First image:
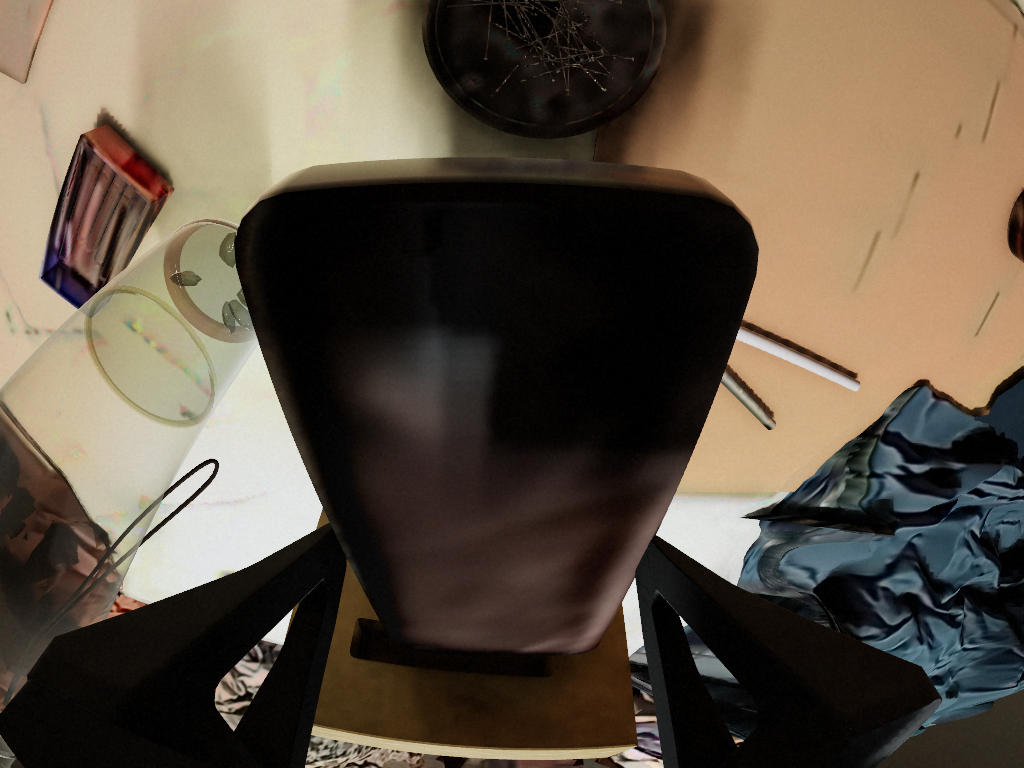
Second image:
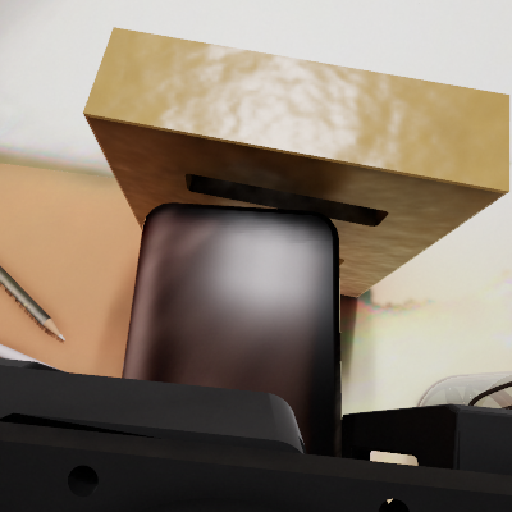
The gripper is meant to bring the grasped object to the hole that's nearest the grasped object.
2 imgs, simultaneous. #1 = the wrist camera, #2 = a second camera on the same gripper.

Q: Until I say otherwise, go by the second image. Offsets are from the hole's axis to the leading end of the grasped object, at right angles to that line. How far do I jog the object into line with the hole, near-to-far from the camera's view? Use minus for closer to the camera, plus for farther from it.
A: -3.2 mm
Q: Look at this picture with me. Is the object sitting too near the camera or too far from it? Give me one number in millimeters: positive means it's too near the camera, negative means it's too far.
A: -3.2 mm
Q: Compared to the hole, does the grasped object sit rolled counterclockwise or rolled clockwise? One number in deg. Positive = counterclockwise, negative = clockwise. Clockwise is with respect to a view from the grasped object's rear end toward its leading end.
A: 0.9
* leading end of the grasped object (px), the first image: (495, 641)
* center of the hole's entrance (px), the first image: (453, 650)
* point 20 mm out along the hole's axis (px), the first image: (456, 633)
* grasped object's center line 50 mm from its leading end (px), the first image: (494, 588)
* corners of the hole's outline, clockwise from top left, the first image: (356, 616), (552, 637), (554, 677), (348, 656)
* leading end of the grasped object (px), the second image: (241, 211)
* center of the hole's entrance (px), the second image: (283, 200)
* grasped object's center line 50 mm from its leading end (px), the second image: (233, 335)
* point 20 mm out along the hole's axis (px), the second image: (274, 247)
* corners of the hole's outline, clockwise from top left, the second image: (184, 172), (390, 211), (376, 227), (187, 190)
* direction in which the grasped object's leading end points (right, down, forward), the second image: [0.07, -0.94, 0.35]
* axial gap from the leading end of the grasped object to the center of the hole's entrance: 6.7 mm
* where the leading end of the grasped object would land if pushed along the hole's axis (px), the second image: (244, 196)
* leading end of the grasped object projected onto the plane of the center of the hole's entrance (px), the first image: (493, 646)
